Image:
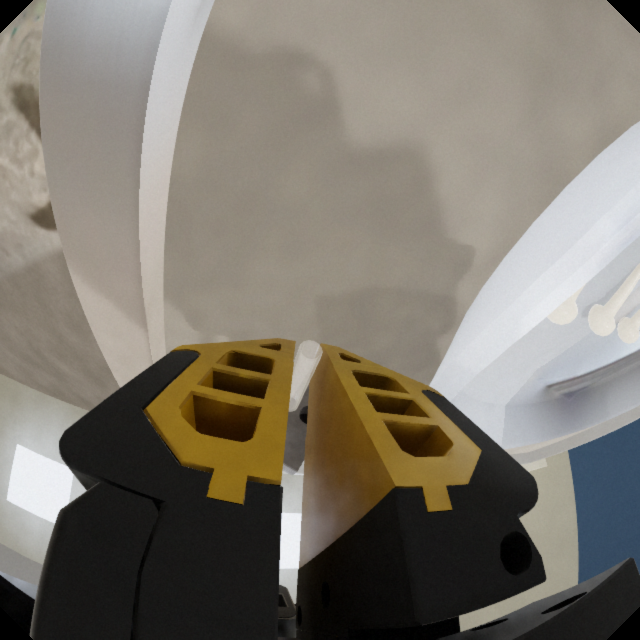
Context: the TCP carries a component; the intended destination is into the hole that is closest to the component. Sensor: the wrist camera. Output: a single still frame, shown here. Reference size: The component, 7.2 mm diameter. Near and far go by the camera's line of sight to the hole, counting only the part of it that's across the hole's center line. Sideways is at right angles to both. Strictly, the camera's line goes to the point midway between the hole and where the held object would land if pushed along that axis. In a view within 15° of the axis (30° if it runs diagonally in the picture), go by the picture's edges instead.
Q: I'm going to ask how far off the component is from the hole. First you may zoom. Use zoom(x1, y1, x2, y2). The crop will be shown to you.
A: zoom(230, 350, 350, 470)
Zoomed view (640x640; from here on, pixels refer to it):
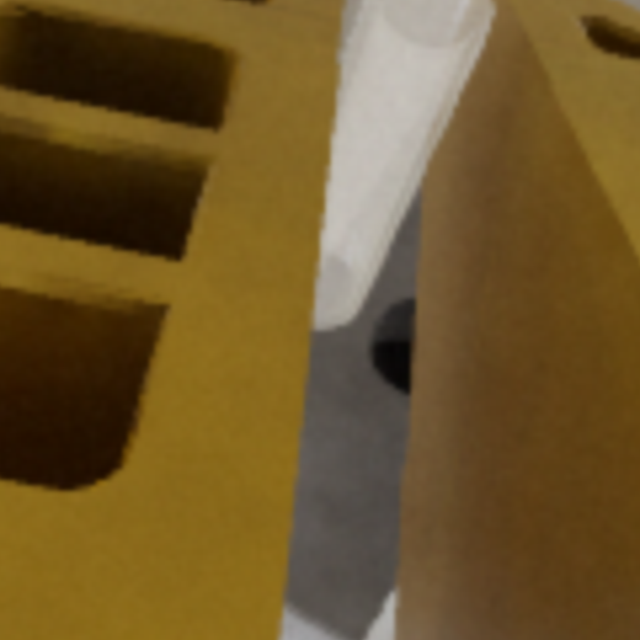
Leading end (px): [318, 284]
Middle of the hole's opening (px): [421, 346]
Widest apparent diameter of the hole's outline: 105 px
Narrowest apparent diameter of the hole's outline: 96 px
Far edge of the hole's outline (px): [441, 302]
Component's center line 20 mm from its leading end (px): [362, 172]
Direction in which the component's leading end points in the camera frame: [-0.23, 0.59, 0.77]
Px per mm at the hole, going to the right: 12.3
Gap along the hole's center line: 1.2 cm
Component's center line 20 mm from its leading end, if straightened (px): [354, 183]
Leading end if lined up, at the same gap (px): [448, 302]
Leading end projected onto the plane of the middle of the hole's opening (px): [302, 329]
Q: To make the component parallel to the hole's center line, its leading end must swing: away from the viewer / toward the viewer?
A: Away
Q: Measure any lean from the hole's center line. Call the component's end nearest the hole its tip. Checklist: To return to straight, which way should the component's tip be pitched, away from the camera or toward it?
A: The tip should be pitched 3° away from the camera.
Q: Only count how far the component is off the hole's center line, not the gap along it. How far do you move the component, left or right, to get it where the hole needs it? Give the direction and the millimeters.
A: 9 mm right
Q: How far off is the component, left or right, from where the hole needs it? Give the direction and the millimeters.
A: 9 mm left
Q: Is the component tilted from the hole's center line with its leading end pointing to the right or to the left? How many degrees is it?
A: 0°
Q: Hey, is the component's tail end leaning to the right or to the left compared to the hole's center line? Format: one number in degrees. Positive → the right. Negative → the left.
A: 0
